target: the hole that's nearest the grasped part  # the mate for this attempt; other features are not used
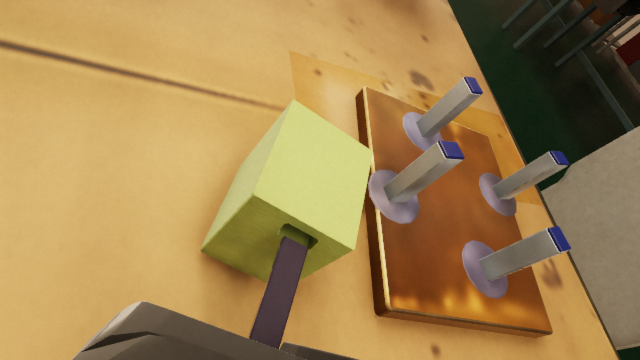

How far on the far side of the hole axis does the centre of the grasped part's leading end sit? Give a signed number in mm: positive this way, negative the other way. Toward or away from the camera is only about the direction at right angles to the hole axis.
-2
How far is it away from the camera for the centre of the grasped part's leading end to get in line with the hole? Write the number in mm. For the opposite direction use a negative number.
2
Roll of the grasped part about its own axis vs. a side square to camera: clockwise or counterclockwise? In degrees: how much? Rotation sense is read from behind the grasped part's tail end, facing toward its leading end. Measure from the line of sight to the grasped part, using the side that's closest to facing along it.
clockwise, 18°
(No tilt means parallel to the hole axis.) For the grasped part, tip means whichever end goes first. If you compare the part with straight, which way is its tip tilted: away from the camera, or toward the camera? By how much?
Toward the camera, 3 degrees
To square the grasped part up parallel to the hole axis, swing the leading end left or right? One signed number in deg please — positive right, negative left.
-1
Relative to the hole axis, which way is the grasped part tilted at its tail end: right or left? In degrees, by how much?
left, 1°
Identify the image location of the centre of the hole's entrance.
(297, 237)
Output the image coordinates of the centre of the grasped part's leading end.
(295, 243)
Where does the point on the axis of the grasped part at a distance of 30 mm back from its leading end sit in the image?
(265, 335)
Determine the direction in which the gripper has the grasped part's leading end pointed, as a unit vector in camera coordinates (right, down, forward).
[0.24, -0.76, 0.60]
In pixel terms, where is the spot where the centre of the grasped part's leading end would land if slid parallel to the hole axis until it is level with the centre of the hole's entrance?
(298, 233)
